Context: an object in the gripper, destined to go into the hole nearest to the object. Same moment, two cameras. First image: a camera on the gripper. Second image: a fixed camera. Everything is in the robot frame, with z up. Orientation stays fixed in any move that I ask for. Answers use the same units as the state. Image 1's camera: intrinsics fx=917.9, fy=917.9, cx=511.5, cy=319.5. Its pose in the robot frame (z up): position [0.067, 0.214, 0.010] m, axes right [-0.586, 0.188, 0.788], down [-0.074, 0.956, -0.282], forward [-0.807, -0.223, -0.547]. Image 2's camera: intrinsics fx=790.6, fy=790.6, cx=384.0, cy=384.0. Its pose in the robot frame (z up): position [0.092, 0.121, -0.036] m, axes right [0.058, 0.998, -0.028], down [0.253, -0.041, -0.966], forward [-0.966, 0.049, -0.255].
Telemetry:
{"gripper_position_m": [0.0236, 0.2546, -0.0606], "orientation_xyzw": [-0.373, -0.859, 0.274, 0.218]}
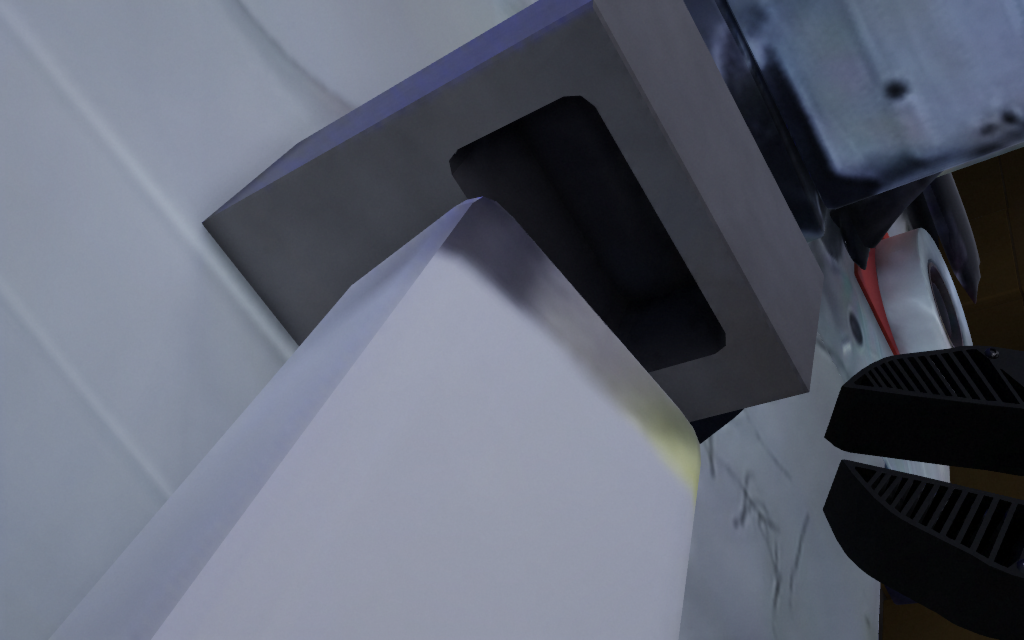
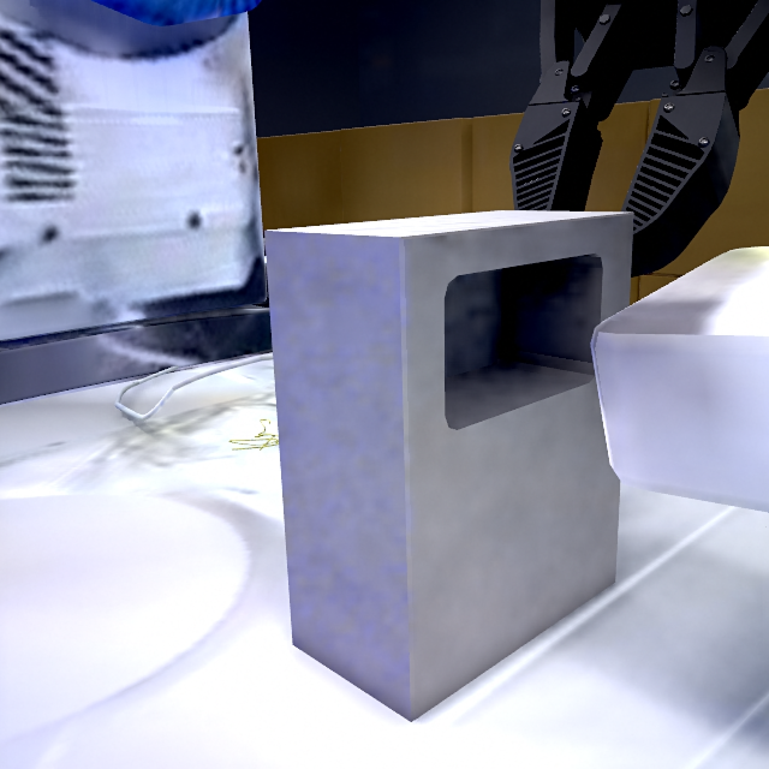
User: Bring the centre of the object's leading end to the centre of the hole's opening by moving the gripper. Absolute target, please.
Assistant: [-0.0019, 0.2330, -0.0602]
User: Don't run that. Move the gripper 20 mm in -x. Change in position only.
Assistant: [-0.0200, 0.0000, 0.0000]
